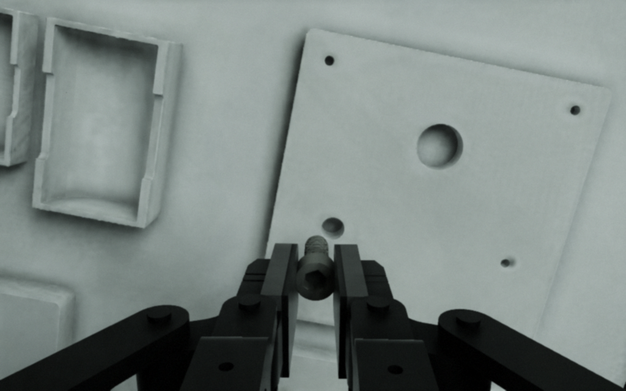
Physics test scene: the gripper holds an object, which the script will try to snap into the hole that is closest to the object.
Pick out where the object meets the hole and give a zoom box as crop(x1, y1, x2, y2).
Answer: crop(260, 220, 360, 320)
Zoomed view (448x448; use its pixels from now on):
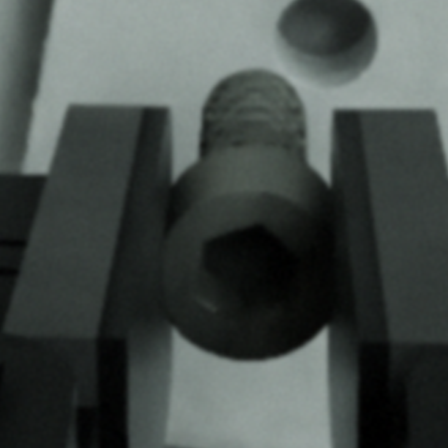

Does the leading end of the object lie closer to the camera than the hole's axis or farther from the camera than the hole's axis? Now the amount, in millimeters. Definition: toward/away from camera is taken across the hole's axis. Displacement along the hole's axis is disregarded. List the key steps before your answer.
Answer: Leading end at (254, 117), hole at (325, 40)
Gap along the axis ≈ 21.3 mm
Pushed straight in, it lands at (254, 37)
Its miss has a component of 6.3 px closer to the camera
Scale that way ≈ 11.32 px/mm
Offset = 6.3 / 11.32 = 0.6 mm
So: Closer, 0.6 mm

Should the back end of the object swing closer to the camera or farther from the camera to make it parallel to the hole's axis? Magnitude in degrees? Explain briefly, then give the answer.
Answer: If it were straight, the object would be seen about 19° from end-on
It's seen about 22° from end-on
Its back end leans 22 - 19 = 3° farther from the camera, so its leading end points closer to the camera
So: Closer, 3 degrees

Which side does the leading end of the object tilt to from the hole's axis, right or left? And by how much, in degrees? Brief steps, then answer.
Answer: Leading end at (254, 117)
20 mm back along its center line: (250, 227)
If it were straight, that would be at (254, 212)
The difference has a component of 4.3 px left
At about 14.77 px/mm, that's 4.3 / 14.77 = 0.3 mm
Its back end leans asin(0.3 / 20) = 1° that way, so its leading end points right
So: Right, 1 degree
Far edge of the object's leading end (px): (257, 166)
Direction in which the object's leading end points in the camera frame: [0.02, -0.28, 0.96]
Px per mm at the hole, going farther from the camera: 11.3
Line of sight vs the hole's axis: 17 degrees
